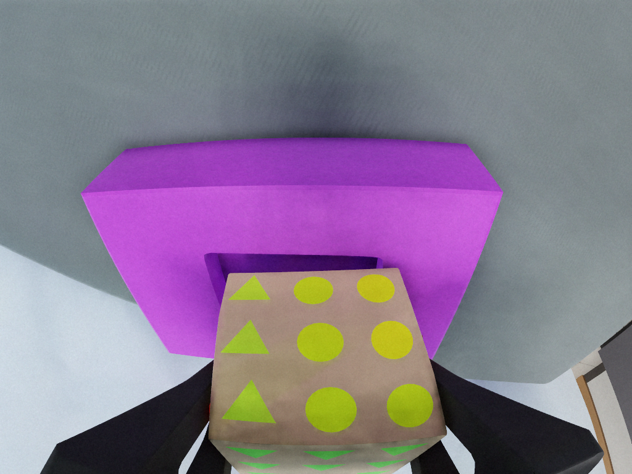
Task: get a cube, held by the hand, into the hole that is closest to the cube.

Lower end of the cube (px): [316, 321]
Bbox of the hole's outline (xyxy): [201, 252, 385, 352]
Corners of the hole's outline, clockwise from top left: [201, 252], [385, 255], [367, 352], [236, 347]
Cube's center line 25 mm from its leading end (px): [317, 379]
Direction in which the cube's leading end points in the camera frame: [-0.02, -0.64, 0.77]
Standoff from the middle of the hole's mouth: 4.1 mm
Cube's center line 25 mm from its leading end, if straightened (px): [313, 379]
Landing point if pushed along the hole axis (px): [316, 313]
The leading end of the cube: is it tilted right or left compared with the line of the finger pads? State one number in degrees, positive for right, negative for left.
0
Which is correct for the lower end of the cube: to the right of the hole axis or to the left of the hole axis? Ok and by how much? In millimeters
8.2 mm right
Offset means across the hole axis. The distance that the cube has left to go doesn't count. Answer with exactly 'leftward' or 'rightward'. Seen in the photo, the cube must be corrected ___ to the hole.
leftward
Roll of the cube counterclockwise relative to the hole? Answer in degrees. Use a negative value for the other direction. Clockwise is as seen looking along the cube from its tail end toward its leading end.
0
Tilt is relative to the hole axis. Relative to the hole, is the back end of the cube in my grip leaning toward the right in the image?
Yes
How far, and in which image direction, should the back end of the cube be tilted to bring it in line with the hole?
3° to the left
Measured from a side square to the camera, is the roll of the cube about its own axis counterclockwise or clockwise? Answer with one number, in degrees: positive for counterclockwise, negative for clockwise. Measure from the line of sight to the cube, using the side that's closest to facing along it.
+1
